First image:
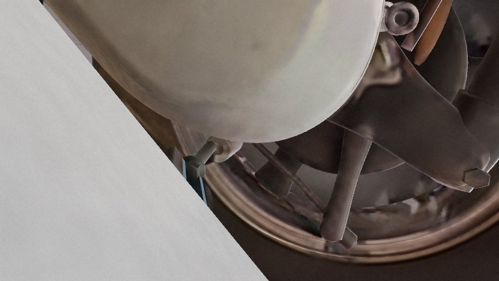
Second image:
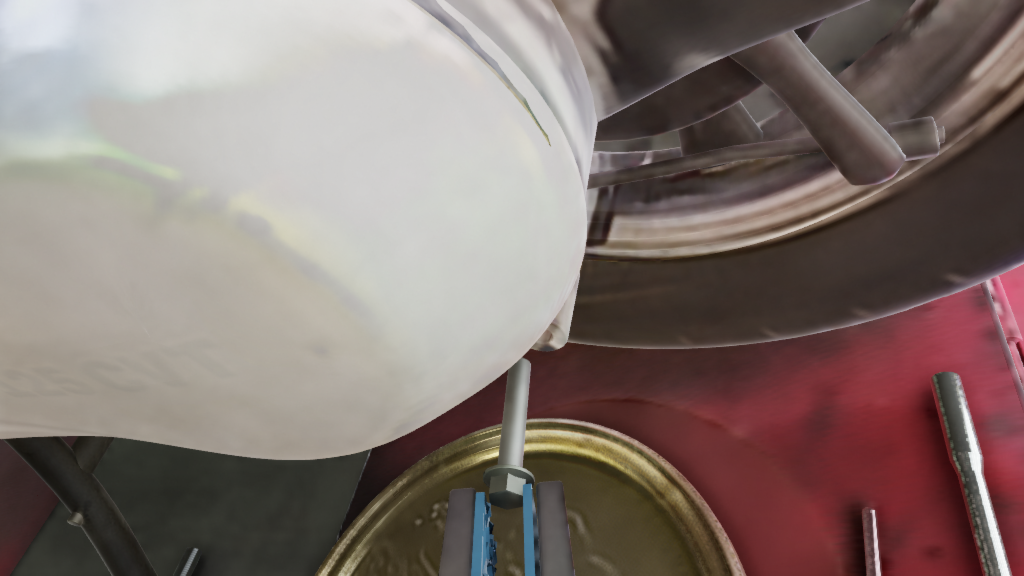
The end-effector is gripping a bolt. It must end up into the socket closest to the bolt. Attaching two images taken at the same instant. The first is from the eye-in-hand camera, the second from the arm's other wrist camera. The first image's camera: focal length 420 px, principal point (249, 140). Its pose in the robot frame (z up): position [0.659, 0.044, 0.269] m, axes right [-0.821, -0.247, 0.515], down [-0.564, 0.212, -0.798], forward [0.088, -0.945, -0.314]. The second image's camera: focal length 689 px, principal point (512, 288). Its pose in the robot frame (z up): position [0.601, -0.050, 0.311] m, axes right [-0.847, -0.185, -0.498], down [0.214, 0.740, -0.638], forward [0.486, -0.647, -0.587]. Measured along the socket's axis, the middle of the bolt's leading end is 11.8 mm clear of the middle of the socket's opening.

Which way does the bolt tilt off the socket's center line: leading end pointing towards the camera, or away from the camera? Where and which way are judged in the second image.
away
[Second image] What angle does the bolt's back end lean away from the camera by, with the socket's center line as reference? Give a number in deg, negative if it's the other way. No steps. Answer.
-4
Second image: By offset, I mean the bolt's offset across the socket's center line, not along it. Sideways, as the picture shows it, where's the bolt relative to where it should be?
Too far left
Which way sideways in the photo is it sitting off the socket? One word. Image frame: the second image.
left
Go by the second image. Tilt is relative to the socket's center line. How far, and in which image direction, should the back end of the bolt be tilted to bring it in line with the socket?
5° to the left
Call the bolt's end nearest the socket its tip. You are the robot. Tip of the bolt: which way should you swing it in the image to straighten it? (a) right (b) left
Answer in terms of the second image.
a
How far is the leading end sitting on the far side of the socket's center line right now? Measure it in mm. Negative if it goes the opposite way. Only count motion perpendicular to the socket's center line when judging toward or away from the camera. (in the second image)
-2.1
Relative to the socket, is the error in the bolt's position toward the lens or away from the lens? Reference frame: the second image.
Toward the lens
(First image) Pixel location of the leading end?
(210, 146)
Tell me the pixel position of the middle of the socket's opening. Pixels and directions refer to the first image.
(217, 149)
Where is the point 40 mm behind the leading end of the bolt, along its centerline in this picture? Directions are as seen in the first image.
(188, 173)
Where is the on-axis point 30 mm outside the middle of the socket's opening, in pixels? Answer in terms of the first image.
(197, 163)
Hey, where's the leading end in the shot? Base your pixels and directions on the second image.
(520, 362)
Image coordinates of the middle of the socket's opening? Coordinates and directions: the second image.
(540, 336)
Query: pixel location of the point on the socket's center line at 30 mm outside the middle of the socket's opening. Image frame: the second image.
(522, 429)
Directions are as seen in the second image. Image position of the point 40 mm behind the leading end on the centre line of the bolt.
(506, 501)
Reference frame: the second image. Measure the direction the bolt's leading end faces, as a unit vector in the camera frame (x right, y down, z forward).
[0.08, -0.71, 0.70]
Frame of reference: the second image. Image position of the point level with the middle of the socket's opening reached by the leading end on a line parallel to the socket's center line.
(527, 328)
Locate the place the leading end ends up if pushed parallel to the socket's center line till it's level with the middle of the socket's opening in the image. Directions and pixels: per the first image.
(217, 141)
